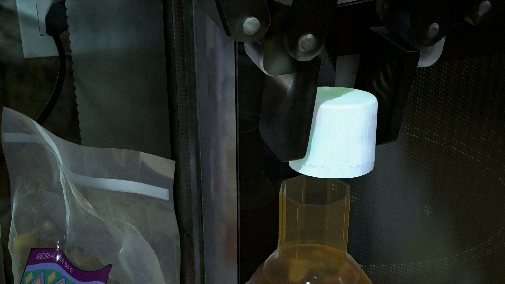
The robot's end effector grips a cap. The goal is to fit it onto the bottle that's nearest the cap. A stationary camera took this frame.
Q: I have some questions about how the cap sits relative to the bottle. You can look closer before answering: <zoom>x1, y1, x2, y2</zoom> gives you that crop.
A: <zoom>240, 50, 410, 220</zoom>
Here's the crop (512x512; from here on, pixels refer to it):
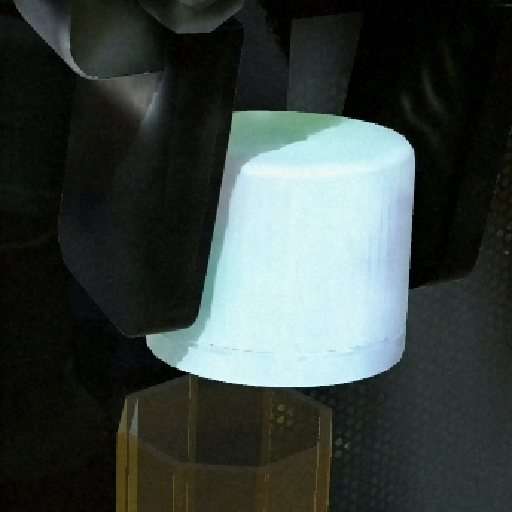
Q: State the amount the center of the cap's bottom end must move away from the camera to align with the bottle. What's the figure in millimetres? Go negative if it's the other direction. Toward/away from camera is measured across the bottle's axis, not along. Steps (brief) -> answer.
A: Lower end at (273, 342), bottle at (225, 420)
Gap along the axis ≈ 7.1 mm
Pushed straight on, it lands at (271, 397)
Its miss has a component of 25.8 px farther from the camera
Scale that way ≈ 3.84 px/mm
Offset = 25.8 / 3.84 = 6.7 mm
Answer: -6.7
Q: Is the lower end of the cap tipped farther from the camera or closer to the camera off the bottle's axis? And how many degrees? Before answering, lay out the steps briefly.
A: If it were straight, the cap would be seen about 66° from end-on
It's seen about 71° from end-on
Its top leans 71 - 66 = 5° farther from the camera, so its lower end points closer to the camera
Answer: Closer, 5°
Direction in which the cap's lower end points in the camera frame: [0.00, 0.96, 0.30]
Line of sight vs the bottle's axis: 63°
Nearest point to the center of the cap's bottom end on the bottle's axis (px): (227, 364)
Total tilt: 5°
